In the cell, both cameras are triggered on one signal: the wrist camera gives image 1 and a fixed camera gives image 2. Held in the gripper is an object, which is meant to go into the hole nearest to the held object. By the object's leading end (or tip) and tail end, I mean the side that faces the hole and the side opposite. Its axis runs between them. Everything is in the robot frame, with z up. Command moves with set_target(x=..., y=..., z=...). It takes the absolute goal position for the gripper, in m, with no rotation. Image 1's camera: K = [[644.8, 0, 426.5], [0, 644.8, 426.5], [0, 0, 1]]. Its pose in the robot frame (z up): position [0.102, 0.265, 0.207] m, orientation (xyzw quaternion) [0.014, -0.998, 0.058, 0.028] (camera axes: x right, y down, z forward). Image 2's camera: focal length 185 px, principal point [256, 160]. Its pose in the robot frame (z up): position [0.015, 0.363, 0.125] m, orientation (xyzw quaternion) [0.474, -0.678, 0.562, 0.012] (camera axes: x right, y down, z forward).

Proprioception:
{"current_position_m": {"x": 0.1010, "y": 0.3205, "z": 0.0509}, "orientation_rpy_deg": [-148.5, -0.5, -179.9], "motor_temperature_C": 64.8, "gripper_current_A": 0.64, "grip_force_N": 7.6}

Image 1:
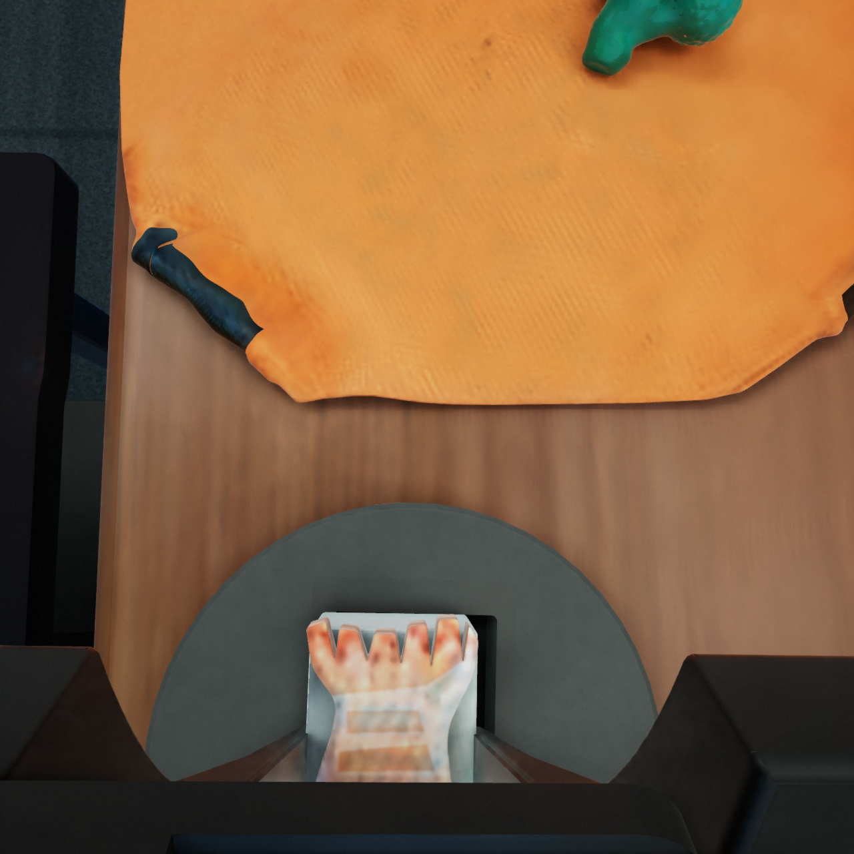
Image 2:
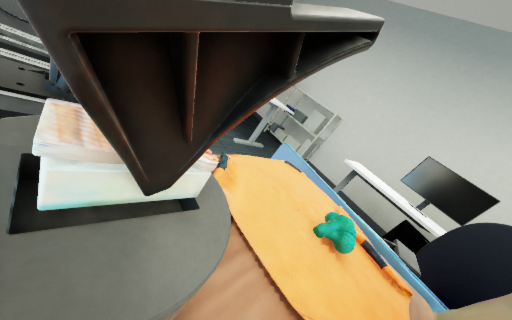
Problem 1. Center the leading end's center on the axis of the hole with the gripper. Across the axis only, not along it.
set_target(x=0.0963, y=0.3236, z=0.0509)
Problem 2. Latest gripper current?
0.64 A
